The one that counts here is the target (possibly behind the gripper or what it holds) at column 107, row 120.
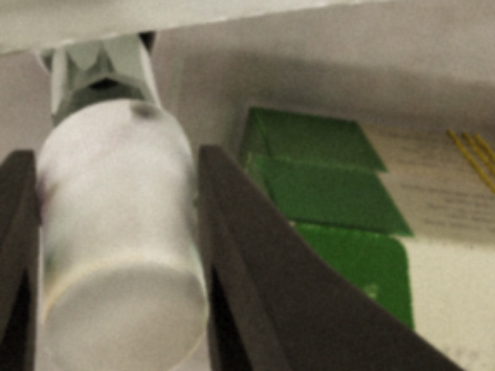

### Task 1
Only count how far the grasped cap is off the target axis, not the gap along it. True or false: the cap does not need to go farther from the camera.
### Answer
False

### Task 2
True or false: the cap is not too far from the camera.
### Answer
True

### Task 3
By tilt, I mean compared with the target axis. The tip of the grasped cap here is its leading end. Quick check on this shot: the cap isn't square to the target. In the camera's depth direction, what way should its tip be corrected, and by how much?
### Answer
Away from the camera, 3°
